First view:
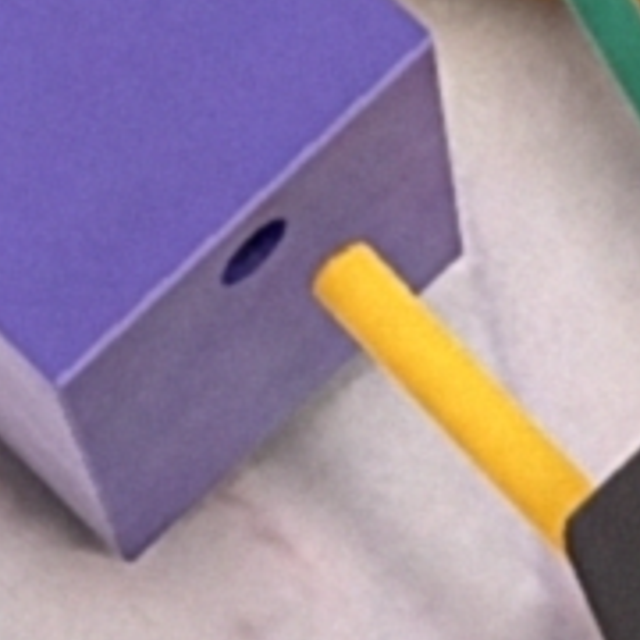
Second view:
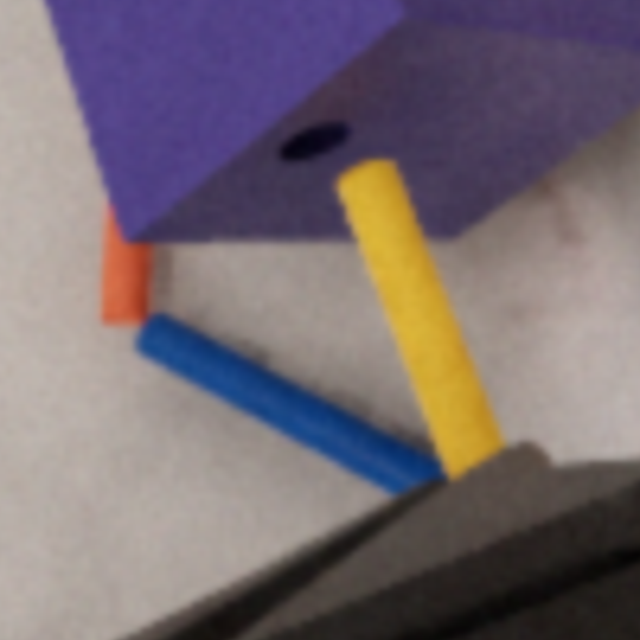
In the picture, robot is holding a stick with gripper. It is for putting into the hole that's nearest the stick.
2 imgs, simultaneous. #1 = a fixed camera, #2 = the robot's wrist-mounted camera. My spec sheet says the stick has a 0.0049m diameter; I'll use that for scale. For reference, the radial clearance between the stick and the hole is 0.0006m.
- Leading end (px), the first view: (336, 265)
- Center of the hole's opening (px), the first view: (253, 252)
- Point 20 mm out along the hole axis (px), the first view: (461, 450)
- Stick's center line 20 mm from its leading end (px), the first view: (536, 477)
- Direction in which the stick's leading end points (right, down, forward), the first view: [-0.64, -0.72, 0.27]
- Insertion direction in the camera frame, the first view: [-0.67, -0.67, 0.32]
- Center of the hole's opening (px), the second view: (315, 142)
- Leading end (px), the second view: (364, 171)
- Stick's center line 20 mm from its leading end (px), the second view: (457, 410)
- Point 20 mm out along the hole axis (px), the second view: (402, 370)
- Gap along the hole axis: 4.5 mm
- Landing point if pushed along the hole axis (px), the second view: (344, 121)
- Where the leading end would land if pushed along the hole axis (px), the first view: (289, 221)
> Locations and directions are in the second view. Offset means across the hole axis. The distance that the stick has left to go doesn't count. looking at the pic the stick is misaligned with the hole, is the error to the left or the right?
to the right
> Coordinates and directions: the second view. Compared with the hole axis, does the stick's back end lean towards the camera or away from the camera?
Away
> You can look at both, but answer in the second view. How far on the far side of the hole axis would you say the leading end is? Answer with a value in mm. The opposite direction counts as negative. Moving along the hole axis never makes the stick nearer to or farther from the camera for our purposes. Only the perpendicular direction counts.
-1.9
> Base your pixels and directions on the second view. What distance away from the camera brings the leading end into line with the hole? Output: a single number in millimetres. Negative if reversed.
+1.9
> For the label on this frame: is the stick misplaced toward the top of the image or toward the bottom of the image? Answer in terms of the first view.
Top
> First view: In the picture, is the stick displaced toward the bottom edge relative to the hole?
No
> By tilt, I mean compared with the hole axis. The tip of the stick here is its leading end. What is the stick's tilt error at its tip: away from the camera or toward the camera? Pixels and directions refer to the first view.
The tip is off by 3° toward the camera.
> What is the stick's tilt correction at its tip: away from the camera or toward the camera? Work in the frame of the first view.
The tip needs 3° away from the camera.
